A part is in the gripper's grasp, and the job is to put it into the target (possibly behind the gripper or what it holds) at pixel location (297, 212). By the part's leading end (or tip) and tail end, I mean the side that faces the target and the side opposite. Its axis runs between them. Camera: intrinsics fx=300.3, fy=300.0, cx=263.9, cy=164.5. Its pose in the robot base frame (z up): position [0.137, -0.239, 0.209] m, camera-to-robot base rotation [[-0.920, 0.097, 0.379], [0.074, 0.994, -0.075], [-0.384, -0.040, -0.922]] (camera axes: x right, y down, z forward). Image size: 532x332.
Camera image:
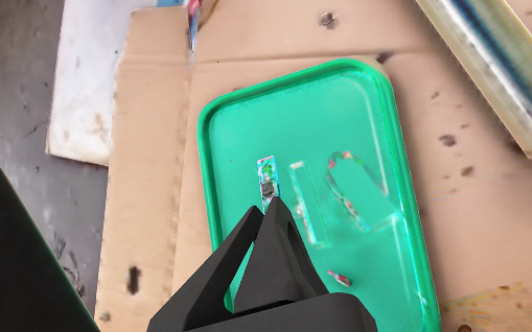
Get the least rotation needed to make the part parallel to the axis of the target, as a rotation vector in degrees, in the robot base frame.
[-16, -5, 0]
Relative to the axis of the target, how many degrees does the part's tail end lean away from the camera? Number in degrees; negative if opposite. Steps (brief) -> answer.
Leading end at (274,205)
10 mm back along its center line: (265,201)
If it were straight, that would be at (267,206)
The difference has a component of 0.3 px away from the camera
At about 1.76 px/mm, that's 0.3 / 1.76 = 0.2 mm
Its tail end leans asin(0.2 / 10) = 1° that way, so its leading end points toward the camera
Final answer: +1
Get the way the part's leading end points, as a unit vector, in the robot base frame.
[-0.09, 0.28, -0.96]
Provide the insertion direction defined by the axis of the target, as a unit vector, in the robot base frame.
[0.00, 0.00, -1.00]
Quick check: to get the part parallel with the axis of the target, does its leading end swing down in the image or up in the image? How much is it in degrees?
up, 17°
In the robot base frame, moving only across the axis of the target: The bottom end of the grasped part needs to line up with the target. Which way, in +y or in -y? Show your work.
Move down in the image ≈ 8.6 mm, along [-0.23, 0.97, 0.00]
Move away from the camera ≈ 1.1 mm, along [0.97, 0.23, 0.00]
y: 8.6 × 0.97 + 1.1 × 0.23 = 8.6 mm
Final answer: +y
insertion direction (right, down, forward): [0.38, 0.04, 0.92]
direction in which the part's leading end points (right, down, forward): [0.47, 0.31, 0.83]
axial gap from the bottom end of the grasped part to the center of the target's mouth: 41.2 mm
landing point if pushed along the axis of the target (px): (295,200)
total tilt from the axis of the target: 17°
